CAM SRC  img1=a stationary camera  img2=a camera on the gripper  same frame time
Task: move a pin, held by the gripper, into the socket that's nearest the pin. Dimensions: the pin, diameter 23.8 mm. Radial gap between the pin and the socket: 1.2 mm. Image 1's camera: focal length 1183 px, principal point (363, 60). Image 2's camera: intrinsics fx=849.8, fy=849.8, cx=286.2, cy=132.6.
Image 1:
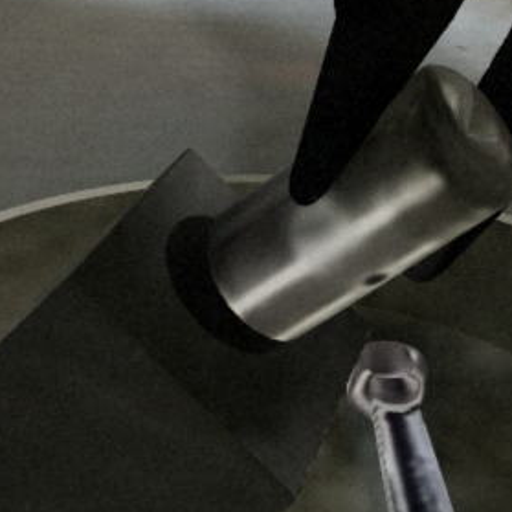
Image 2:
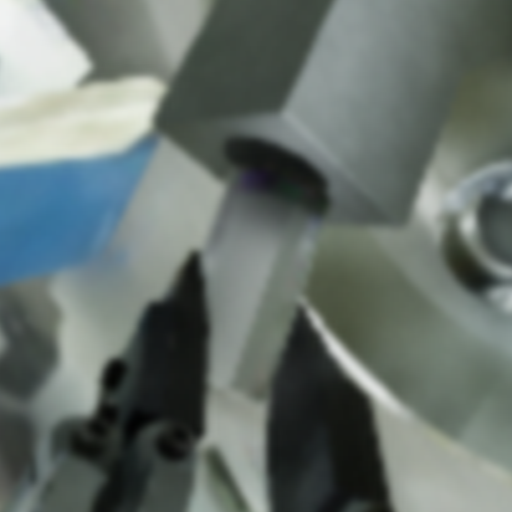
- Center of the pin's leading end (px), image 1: (257, 276)
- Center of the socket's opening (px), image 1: (231, 282)
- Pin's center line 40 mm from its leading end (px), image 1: (442, 151)
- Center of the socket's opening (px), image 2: (274, 168)
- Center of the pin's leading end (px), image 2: (283, 184)
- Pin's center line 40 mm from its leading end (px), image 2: (221, 354)
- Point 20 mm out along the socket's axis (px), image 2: (239, 244)
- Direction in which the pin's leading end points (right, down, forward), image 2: [0.33, -0.87, 0.36]
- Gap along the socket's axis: 3 mm
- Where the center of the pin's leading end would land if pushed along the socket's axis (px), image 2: (288, 173)
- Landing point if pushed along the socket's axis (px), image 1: (246, 285)
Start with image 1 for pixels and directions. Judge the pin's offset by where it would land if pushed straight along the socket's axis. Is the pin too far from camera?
Yes
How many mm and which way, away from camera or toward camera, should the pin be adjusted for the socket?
3 mm toward the camera.
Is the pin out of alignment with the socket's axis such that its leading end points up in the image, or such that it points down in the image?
Up
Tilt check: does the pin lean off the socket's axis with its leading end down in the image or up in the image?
Up
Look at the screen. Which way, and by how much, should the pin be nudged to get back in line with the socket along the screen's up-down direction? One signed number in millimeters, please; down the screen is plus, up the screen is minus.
-2 mm
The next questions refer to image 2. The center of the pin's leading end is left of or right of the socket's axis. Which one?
Right
